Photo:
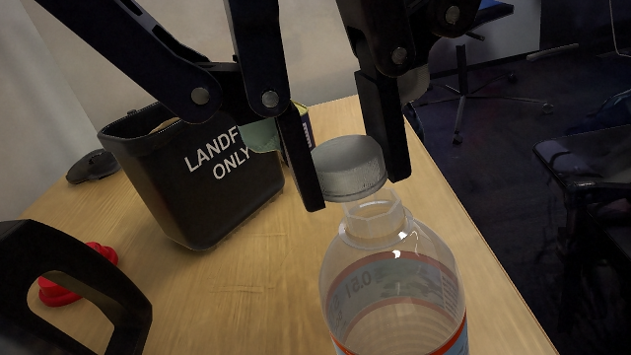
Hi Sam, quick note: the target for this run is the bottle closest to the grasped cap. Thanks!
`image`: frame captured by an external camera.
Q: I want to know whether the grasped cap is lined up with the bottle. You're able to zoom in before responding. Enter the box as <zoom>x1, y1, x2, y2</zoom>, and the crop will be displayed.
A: <zoom>300, 130, 450, 280</zoom>
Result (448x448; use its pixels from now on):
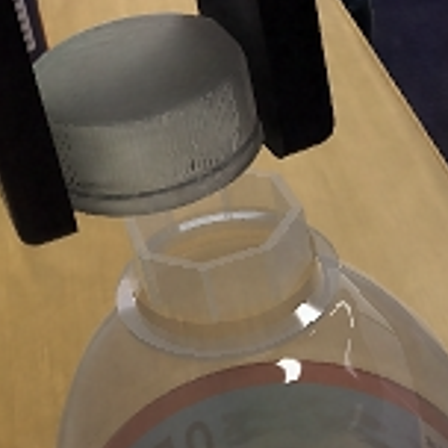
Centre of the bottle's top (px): [211, 213]
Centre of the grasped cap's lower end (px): [148, 148]
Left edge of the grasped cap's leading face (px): [37, 173]
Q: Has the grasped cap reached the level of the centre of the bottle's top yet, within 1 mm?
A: No
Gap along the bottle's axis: 12.5 mm
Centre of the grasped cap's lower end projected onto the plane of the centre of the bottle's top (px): [167, 227]
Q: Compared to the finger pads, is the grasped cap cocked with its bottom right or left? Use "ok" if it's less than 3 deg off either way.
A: ok
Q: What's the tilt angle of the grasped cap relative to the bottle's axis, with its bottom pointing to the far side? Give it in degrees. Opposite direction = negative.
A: 1.1
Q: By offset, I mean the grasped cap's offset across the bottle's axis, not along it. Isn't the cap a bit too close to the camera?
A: Yes
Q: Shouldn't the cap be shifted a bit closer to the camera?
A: No
